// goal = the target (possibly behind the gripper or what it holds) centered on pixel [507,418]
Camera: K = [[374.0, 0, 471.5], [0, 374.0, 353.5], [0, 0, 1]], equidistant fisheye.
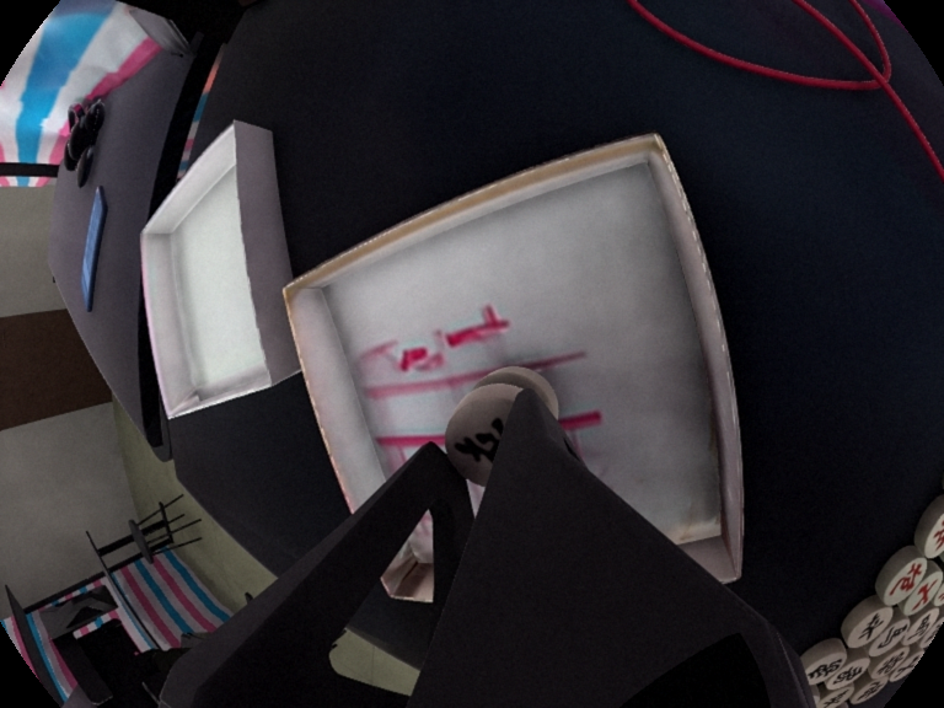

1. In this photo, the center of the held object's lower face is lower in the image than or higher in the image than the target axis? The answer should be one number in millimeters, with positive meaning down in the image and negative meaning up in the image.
1

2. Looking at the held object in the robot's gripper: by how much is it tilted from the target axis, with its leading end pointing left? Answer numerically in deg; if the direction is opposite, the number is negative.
11

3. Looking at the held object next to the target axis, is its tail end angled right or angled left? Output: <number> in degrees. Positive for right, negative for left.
11

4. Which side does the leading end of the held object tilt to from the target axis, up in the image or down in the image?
up
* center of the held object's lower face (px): x=500, y=428
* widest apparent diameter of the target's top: 93 px
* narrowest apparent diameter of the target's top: 85 px
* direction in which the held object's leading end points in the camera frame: [0.18, -0.27, 0.95]
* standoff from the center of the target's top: 6 mm
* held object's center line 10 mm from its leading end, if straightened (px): x=488, y=441
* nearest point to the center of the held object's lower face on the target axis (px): x=501, y=424
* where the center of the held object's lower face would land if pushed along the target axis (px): x=506, y=422
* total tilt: 13 degrees
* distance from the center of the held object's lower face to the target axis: 1 mm
